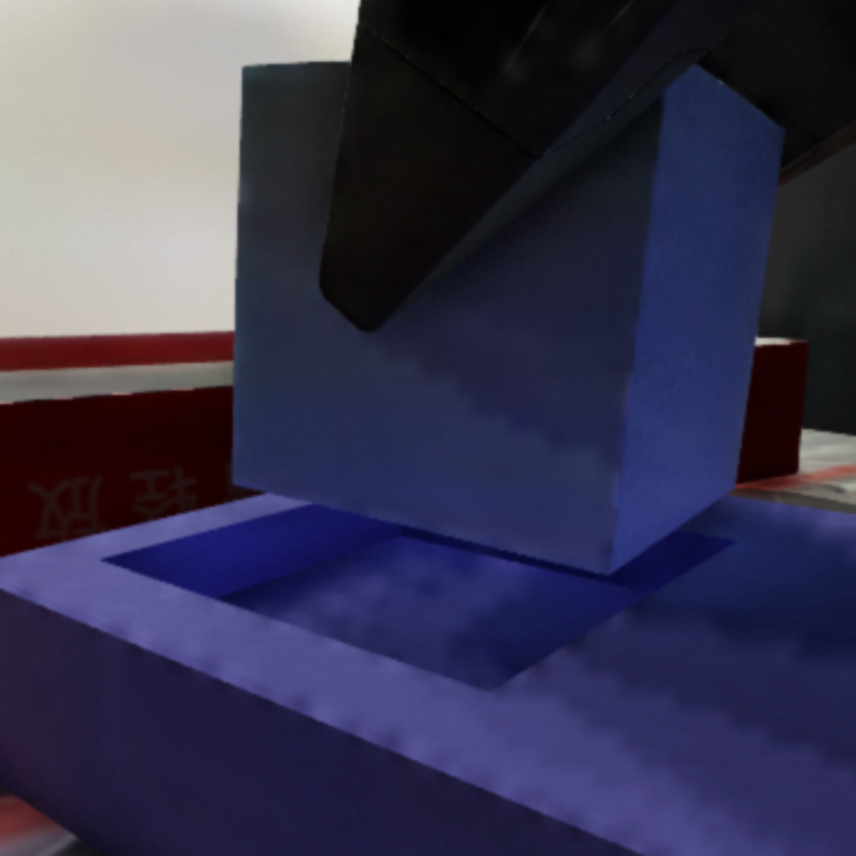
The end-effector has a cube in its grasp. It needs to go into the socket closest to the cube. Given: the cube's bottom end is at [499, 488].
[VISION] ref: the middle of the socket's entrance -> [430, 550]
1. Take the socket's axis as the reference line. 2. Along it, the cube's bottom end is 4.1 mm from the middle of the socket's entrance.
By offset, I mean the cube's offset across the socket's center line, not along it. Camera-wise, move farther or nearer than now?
Nearer
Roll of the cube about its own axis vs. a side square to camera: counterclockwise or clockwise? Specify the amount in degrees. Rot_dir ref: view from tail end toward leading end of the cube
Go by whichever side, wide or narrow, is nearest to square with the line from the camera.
26.5 degrees clockwise
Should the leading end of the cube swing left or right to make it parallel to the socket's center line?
Right
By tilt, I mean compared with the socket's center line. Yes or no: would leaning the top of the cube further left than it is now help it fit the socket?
yes
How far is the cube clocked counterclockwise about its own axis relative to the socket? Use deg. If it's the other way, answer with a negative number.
+6.6
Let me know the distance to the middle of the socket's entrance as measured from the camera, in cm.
13.1 cm
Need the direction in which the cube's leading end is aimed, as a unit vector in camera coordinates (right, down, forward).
[-0.07, 0.97, 0.21]
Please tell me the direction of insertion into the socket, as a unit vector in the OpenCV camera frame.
[0.00, 0.98, 0.20]
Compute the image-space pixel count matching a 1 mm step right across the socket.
7.1
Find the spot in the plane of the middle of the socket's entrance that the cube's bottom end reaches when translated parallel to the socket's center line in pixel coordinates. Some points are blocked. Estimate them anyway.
[499, 512]
